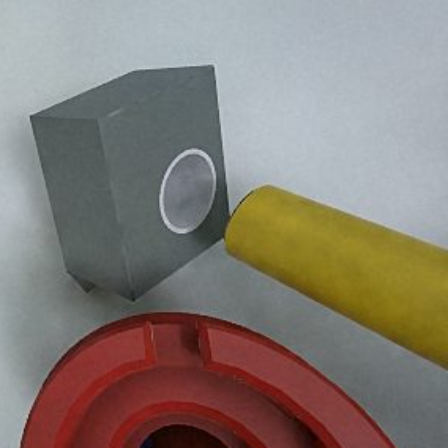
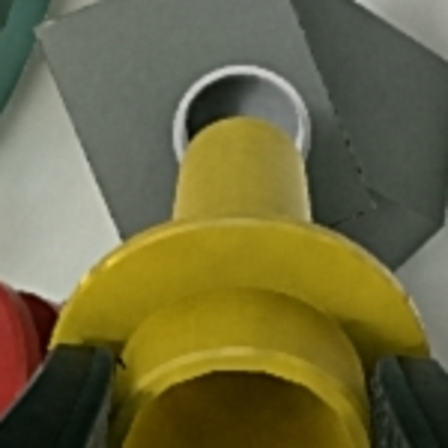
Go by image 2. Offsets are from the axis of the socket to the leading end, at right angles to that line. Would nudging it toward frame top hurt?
No
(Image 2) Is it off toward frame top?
No
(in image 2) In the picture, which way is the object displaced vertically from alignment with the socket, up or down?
Down
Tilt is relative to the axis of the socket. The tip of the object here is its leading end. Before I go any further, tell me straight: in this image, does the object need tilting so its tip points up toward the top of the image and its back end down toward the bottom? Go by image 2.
No
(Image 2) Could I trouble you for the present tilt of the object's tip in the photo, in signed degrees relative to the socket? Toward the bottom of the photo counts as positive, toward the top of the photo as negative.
-13°
